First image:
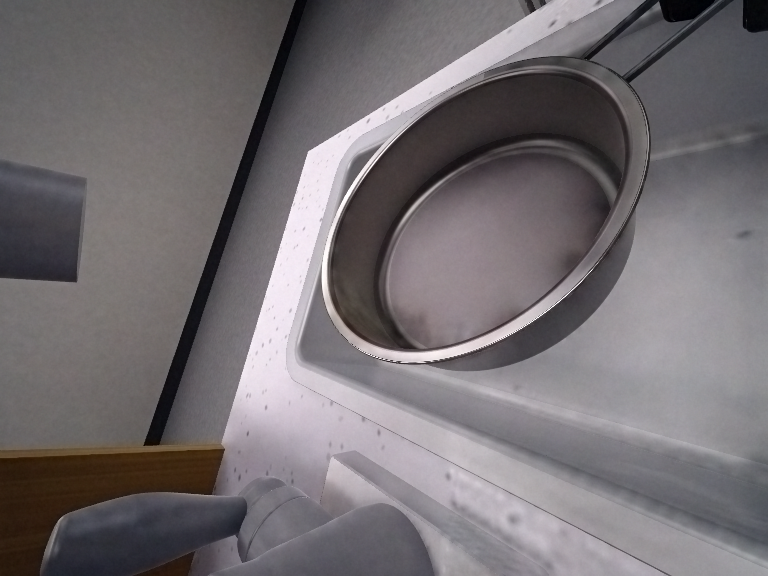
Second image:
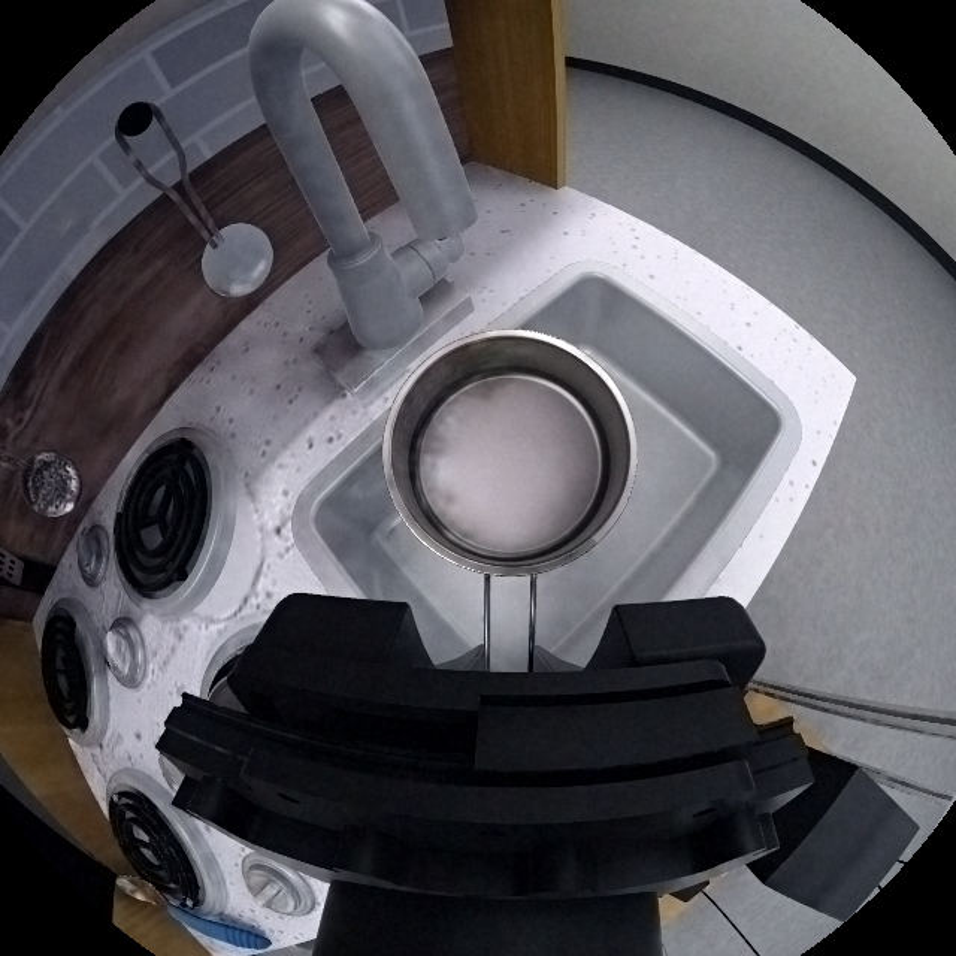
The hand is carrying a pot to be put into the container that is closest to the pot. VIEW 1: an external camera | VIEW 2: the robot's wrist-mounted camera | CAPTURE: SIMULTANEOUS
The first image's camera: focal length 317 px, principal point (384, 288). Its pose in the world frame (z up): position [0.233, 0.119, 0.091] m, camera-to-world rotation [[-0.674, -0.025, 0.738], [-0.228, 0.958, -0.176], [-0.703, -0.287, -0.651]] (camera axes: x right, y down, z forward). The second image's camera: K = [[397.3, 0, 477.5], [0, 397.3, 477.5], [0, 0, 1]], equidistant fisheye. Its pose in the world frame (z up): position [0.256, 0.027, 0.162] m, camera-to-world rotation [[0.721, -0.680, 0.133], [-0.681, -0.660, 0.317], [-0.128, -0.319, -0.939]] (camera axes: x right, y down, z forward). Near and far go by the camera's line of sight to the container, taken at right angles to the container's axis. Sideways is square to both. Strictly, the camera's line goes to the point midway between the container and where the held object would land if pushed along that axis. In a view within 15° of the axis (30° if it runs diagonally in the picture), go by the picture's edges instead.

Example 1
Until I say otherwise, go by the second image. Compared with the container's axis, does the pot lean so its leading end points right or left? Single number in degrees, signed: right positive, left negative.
-4
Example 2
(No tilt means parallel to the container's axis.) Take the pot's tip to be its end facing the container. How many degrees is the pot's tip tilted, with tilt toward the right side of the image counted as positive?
-4°
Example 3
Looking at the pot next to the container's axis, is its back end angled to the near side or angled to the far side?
near side
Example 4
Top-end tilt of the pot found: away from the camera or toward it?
The top end is tilted 7° toward the camera.
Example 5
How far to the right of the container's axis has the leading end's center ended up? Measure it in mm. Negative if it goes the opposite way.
-26.9
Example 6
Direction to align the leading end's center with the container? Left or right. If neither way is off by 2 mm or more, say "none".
right
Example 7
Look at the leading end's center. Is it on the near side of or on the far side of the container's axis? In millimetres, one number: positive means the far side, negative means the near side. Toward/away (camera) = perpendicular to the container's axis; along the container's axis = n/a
-7.9
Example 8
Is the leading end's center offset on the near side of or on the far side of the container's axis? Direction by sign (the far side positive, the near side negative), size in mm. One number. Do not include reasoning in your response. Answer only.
-7.9
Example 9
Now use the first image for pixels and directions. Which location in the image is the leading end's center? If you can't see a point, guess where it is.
(477, 248)
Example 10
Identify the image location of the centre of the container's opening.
(458, 235)
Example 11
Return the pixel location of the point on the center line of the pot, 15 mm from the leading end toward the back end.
(457, 225)
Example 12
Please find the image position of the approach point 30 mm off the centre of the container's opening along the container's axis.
(417, 205)
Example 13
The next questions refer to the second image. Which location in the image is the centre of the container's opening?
(567, 462)
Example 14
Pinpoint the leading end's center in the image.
(509, 460)
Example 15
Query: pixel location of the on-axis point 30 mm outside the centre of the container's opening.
(573, 437)
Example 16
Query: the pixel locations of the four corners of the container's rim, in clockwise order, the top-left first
(301, 515), (590, 267), (789, 417), (506, 754)
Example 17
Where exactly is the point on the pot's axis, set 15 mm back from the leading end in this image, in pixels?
(510, 452)
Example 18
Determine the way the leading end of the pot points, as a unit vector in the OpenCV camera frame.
[0.07, 0.19, 0.98]
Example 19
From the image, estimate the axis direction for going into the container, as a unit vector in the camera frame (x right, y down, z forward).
[0.13, 0.32, 0.94]
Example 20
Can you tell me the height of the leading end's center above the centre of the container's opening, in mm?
19.0 mm
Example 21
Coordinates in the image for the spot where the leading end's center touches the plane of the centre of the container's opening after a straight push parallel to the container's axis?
(511, 474)
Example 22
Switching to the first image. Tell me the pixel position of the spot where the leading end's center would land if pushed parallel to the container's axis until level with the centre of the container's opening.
(502, 265)
